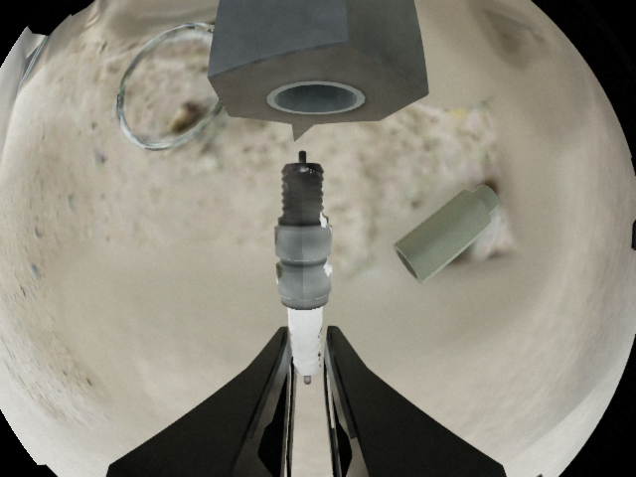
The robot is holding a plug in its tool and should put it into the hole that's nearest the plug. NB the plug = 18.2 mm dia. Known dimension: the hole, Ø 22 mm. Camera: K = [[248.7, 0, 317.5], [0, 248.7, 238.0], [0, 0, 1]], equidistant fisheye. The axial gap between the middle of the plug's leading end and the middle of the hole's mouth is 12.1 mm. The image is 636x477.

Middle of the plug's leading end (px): (302, 150)
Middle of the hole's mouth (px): (315, 100)
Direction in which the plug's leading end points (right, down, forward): [0.00, -0.98, -0.20]

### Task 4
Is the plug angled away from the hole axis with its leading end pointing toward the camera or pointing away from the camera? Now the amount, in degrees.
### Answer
0°
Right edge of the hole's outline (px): (357, 101)
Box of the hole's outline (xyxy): [274, 84, 357, 112]

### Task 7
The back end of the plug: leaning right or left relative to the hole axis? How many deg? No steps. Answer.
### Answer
0°
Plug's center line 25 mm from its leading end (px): (303, 230)

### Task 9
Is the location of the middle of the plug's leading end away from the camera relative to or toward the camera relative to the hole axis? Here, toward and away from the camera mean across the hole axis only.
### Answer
Away

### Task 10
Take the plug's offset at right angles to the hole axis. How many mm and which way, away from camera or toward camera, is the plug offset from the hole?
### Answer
11.6 mm away from the camera.
